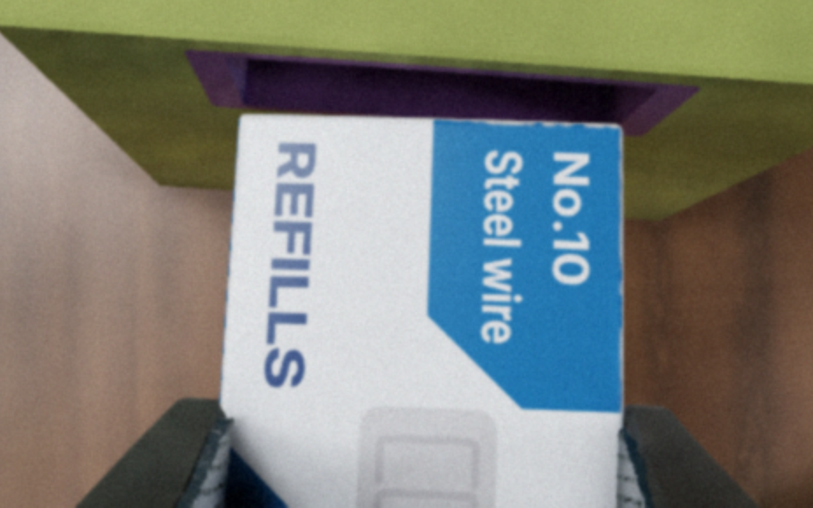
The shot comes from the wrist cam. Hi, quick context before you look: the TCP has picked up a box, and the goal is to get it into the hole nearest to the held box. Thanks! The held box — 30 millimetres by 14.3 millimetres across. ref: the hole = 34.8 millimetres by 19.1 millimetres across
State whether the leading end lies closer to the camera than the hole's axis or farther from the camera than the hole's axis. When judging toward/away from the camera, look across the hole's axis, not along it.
closer

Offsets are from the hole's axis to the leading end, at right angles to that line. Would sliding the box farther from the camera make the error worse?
No

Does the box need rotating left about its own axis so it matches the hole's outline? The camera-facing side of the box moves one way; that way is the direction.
no

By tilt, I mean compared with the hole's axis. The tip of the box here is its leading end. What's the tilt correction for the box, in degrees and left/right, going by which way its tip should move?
1.6° right

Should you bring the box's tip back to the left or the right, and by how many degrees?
The right, 1.6°

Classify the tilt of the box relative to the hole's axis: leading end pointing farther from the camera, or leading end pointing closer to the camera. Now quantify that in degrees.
0.5 deg farther

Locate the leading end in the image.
(430, 134)

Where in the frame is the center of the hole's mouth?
(435, 97)

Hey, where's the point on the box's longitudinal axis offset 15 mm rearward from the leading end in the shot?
(424, 317)

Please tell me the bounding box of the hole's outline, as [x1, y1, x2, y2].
[223, 55, 661, 131]

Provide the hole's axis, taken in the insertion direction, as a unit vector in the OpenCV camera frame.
[0.06, -0.97, 0.22]

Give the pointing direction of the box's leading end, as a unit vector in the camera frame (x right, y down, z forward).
[0.04, -0.97, 0.23]

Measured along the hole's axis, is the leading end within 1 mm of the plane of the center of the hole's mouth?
no

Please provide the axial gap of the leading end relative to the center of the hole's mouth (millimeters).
4.0

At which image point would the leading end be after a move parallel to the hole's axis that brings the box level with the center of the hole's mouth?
(433, 87)

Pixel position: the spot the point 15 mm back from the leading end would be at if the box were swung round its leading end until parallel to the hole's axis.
(419, 317)

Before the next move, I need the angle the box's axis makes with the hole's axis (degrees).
1.7
